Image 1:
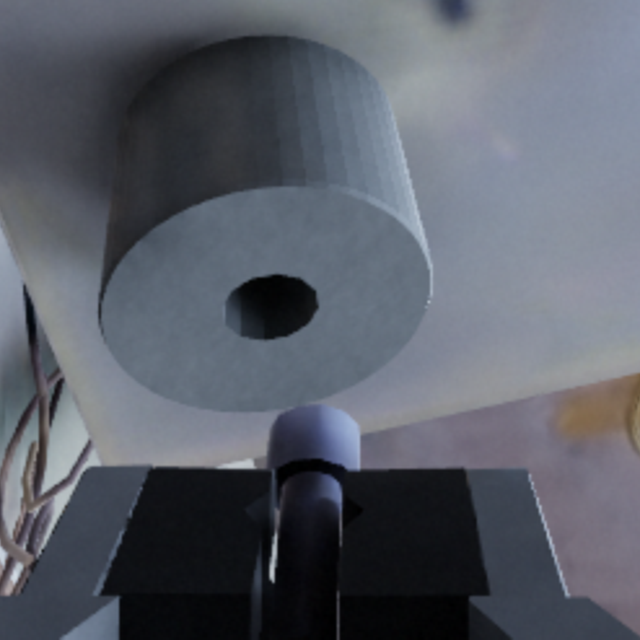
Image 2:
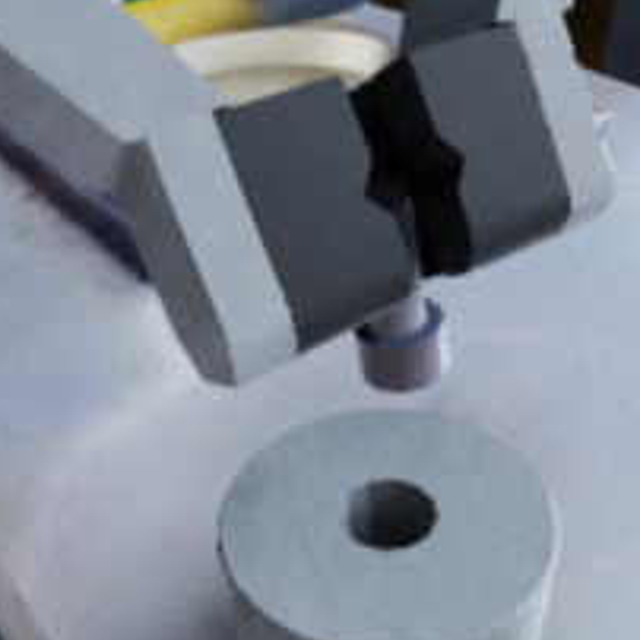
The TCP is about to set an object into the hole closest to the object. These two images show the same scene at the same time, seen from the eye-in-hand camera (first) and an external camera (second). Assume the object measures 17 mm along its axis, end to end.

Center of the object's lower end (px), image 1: (315, 434)
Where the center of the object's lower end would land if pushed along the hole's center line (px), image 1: (300, 289)
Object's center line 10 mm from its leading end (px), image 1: (307, 554)
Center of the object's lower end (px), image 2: (404, 364)

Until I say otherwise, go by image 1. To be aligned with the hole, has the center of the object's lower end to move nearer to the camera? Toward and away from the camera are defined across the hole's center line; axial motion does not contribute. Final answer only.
No
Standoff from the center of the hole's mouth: 15 mm
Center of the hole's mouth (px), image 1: (270, 308)
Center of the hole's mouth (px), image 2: (388, 513)

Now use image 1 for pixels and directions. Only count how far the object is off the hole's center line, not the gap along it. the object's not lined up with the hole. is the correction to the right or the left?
to the left

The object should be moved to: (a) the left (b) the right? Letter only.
a
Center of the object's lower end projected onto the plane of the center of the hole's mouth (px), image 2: (401, 488)

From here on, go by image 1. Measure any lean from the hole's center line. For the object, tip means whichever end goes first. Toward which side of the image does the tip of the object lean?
Right

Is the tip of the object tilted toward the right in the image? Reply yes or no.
yes
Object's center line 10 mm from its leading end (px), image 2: (390, 270)
